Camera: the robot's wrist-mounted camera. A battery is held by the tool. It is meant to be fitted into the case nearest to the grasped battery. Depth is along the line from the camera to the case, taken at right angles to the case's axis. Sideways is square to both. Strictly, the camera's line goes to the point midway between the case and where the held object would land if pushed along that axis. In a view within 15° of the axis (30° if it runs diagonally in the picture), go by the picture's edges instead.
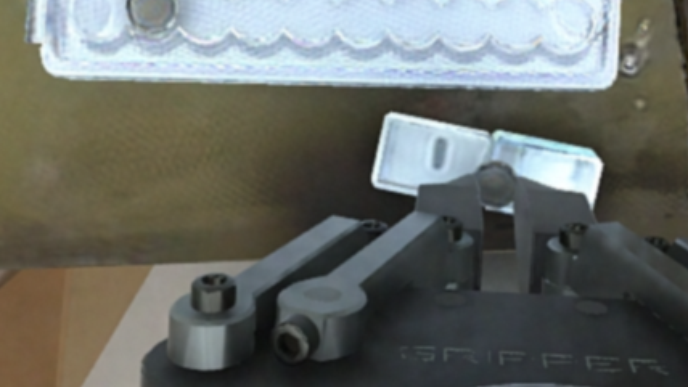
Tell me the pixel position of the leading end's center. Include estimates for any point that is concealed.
(494, 181)
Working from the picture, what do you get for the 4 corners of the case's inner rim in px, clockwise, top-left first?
(500, 143), (598, 163), (584, 223), (486, 204)
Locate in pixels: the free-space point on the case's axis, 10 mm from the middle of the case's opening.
(549, 196)
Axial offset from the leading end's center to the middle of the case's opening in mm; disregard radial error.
3.5 mm
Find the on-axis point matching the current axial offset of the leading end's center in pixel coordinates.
(545, 187)
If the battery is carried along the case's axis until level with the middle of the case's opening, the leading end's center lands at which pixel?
(492, 177)
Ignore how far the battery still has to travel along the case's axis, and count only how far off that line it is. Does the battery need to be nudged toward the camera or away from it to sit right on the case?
Away from it
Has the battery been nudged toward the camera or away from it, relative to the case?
Toward it
